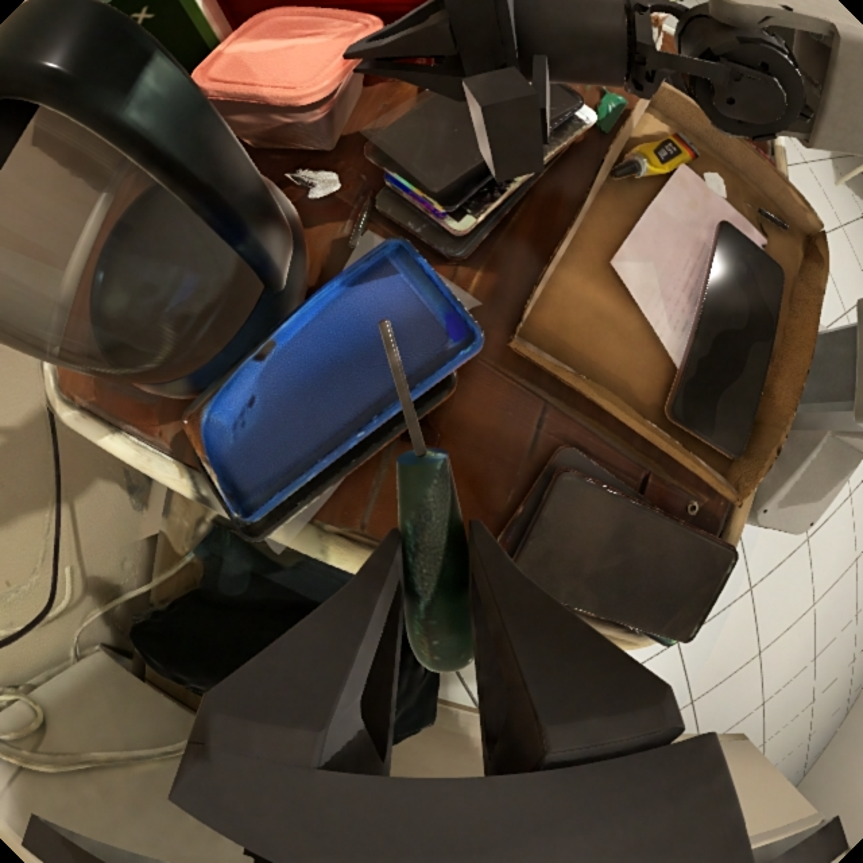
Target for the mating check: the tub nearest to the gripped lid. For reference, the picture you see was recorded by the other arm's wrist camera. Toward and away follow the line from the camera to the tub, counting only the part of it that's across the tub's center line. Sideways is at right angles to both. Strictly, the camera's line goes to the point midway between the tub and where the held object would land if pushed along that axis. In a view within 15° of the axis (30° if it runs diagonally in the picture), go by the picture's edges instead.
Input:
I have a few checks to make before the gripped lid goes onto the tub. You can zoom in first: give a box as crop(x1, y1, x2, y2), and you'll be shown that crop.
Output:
crop(140, 0, 460, 320)
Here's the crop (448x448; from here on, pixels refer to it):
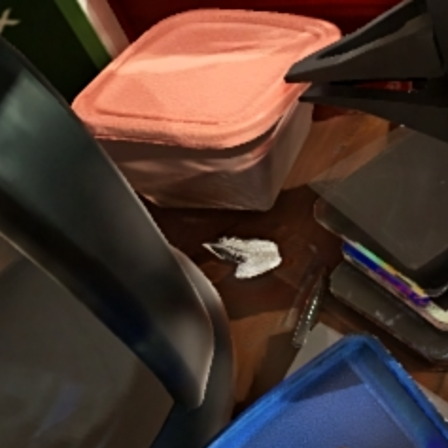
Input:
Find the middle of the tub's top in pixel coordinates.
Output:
[200, 91]
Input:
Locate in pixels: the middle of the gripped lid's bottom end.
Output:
[205, 73]
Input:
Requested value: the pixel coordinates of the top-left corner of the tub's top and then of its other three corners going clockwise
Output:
[158, 44], [332, 36], [258, 161], [73, 167]
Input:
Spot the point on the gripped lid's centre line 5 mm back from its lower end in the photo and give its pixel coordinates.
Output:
[203, 66]
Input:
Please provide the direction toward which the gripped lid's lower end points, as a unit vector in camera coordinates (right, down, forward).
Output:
[-0.07, 0.04, 1.00]
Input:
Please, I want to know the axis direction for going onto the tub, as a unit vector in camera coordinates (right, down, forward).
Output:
[0.02, -0.01, 1.00]
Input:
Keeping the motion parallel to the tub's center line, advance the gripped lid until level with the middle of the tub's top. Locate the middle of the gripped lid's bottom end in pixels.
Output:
[211, 87]
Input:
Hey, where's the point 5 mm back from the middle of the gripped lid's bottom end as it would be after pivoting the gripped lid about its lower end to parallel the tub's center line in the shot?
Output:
[202, 66]
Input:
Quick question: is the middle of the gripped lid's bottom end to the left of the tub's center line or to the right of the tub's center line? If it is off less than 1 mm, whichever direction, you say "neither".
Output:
right
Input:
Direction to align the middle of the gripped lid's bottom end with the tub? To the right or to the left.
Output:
left
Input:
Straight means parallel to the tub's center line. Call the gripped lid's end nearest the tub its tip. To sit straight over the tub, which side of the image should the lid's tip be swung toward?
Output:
Right
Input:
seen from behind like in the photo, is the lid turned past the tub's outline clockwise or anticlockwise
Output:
clockwise
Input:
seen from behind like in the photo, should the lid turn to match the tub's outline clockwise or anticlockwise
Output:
anticlockwise
